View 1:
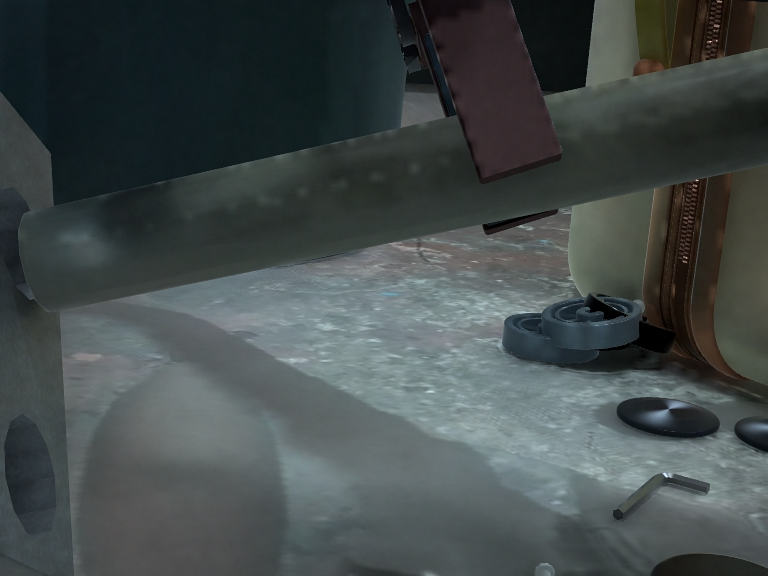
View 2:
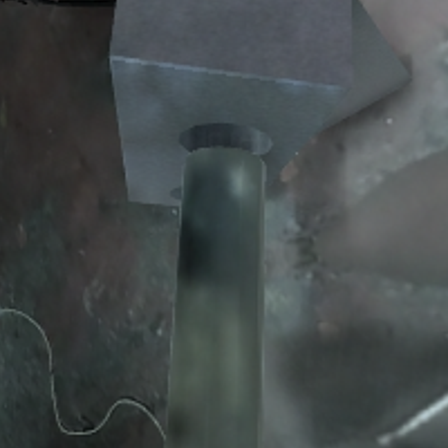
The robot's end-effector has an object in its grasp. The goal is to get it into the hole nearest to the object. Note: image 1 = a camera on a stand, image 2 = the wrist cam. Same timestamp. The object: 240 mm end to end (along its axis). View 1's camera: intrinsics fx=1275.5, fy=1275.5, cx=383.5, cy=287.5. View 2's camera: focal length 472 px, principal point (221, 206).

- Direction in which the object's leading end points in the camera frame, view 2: [0.06, -0.96, 0.26]
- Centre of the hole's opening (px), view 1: (21, 242)
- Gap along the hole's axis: 3.5 mm
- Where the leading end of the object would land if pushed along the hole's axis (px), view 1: (23, 265)
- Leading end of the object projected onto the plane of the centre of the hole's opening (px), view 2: (225, 150)
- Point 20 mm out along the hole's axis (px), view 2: (221, 201)
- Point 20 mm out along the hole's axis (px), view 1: (93, 227)
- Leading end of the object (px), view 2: (224, 159)

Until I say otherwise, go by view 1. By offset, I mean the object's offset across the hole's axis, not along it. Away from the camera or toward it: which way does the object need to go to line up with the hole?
away

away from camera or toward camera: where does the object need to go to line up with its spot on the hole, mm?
away from camera, 2.4 mm
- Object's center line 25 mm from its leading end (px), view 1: (126, 243)
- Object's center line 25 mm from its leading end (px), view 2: (220, 231)
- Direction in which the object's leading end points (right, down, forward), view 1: [-0.98, 0.21, 0.08]
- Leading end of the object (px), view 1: (36, 262)

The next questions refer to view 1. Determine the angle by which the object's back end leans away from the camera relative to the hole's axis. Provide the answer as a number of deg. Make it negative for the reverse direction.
0

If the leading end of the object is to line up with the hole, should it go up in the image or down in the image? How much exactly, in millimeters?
6.0 mm up

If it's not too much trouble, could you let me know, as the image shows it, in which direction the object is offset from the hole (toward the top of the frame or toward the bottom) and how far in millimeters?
Toward the bottom of the frame, 6.0 mm
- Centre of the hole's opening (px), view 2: (225, 143)
